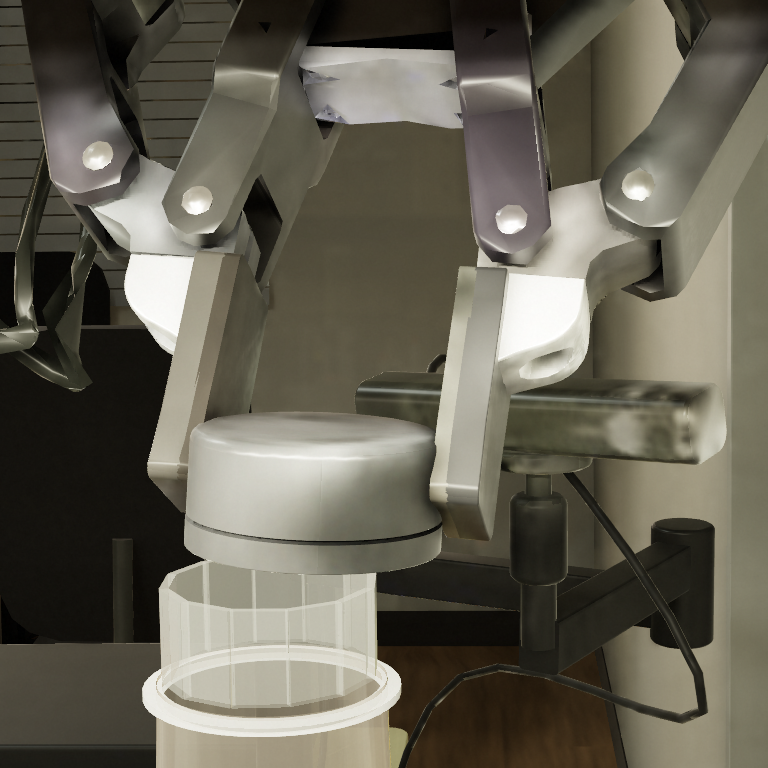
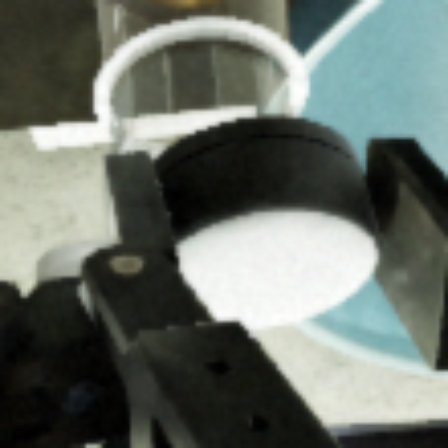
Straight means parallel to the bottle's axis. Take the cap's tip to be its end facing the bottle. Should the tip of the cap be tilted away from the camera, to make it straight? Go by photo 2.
No
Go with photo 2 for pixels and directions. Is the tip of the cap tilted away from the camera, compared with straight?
Yes
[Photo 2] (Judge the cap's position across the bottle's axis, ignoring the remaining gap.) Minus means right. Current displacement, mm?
-6.8 mm
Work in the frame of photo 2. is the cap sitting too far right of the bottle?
yes
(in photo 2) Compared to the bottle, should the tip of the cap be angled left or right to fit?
Right.
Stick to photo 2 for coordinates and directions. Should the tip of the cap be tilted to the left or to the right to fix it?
The tip should be tilted to the right.
